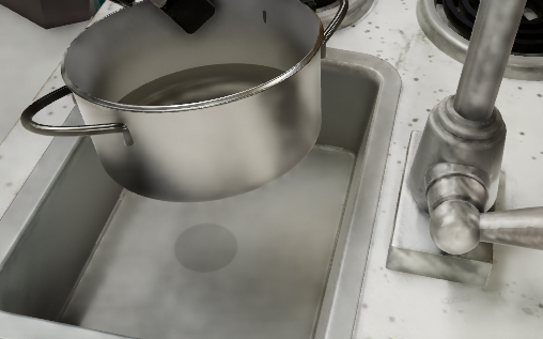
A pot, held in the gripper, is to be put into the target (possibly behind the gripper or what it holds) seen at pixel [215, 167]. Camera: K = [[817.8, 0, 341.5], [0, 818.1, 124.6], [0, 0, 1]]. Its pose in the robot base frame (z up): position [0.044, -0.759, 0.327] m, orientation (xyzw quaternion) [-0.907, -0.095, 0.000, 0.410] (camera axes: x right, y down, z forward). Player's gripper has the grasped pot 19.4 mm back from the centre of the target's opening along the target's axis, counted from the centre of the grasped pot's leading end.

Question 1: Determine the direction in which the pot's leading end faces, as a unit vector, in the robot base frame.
[0.18, -0.12, -0.98]

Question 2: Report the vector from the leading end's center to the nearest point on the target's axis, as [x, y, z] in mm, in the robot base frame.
[0.5, 0.8, 0.0]

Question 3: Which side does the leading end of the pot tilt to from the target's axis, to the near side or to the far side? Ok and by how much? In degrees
10.0° to the near side

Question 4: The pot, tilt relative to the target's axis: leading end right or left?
right

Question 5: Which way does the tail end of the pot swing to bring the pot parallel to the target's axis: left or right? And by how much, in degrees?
7.4° right

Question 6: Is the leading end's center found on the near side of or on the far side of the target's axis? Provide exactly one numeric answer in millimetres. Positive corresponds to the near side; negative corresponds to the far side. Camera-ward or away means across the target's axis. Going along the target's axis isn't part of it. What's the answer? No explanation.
1

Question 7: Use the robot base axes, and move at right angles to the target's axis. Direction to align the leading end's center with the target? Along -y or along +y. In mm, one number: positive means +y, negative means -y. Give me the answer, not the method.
1

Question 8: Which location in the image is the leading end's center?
(213, 142)

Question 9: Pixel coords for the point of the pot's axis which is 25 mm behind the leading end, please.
(205, 103)

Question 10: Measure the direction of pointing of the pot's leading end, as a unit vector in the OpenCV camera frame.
[0.08, 0.84, 0.54]

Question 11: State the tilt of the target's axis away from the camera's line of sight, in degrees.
45.1

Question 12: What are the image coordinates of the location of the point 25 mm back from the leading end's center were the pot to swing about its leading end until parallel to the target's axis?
(212, 107)

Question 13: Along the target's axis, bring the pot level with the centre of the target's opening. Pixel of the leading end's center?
(214, 168)
